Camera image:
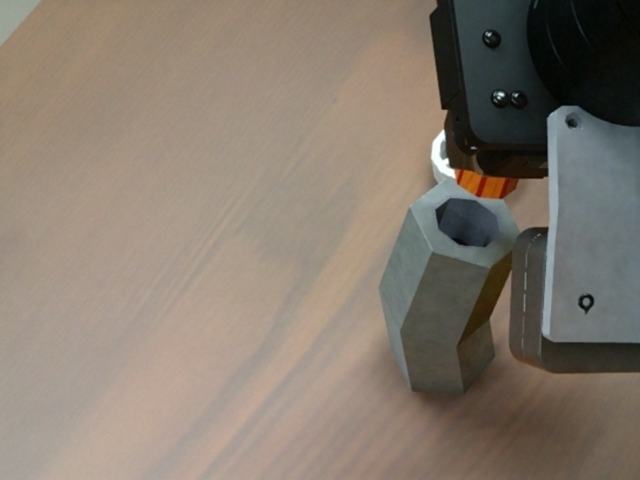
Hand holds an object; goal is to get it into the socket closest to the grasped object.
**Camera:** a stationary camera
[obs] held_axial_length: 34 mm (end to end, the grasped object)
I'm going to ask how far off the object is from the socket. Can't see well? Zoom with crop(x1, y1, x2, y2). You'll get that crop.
crop(390, 130, 530, 270)
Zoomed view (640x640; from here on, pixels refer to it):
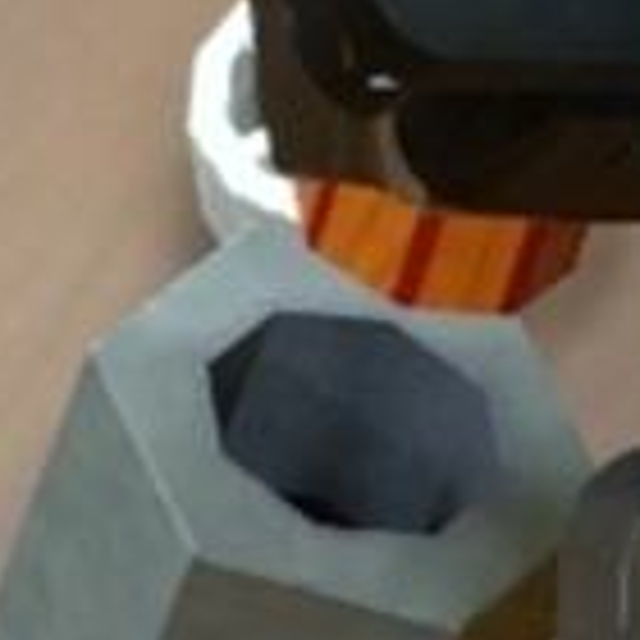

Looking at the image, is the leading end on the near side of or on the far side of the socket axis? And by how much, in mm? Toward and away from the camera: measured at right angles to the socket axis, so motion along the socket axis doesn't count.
Far side, 1.9 mm

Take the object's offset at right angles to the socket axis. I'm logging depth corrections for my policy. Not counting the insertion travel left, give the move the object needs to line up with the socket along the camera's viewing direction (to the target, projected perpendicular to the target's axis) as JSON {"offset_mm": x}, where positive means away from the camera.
{"offset_mm": -1.9}

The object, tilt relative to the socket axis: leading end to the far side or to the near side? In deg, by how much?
Near side, 5.7°

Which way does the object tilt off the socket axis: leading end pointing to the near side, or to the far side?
Near side

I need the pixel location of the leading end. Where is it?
(428, 225)

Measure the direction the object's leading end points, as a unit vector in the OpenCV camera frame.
[-0.22, 0.75, 0.63]

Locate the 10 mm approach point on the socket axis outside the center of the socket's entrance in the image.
(391, 333)

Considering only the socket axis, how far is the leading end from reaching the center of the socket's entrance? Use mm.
19.9 mm

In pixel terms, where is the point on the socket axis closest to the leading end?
(428, 243)
